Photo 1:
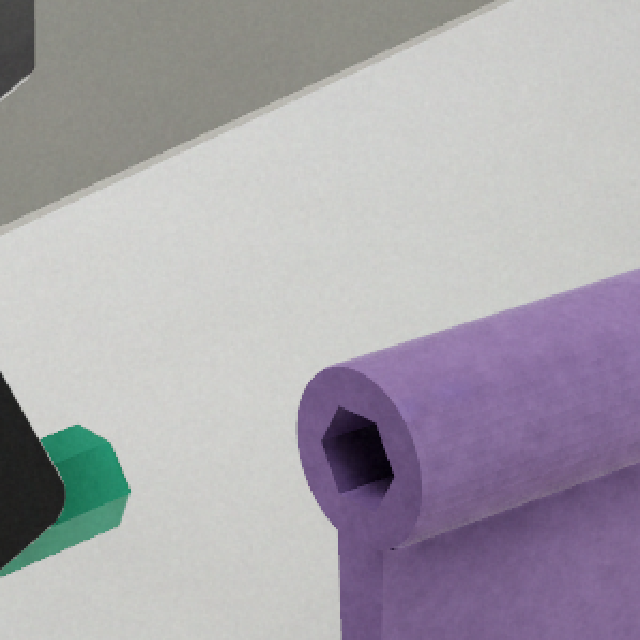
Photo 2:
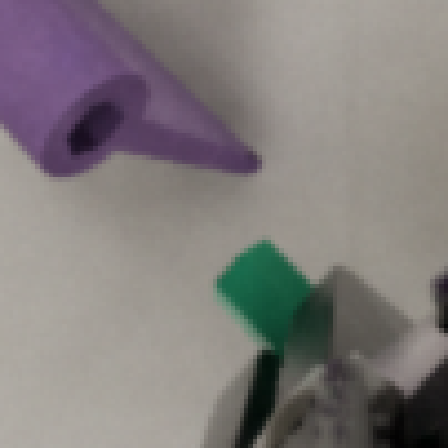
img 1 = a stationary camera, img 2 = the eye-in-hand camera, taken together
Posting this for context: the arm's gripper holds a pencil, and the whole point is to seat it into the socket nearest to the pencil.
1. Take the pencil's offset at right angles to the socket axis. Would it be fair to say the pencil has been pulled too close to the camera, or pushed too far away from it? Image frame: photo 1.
pulled

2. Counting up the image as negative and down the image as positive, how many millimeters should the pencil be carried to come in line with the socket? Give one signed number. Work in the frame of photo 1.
+5.2 mm

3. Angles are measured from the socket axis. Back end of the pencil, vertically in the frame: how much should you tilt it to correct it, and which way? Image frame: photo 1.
4°, up

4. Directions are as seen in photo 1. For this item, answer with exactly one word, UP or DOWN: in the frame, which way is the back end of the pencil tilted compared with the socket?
DOWN

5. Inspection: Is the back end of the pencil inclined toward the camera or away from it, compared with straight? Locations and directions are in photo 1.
The back end is inclined 4° away from the camera.

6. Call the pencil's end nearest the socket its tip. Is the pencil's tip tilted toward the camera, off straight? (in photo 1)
Yes.

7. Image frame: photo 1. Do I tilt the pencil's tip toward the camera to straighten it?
No.
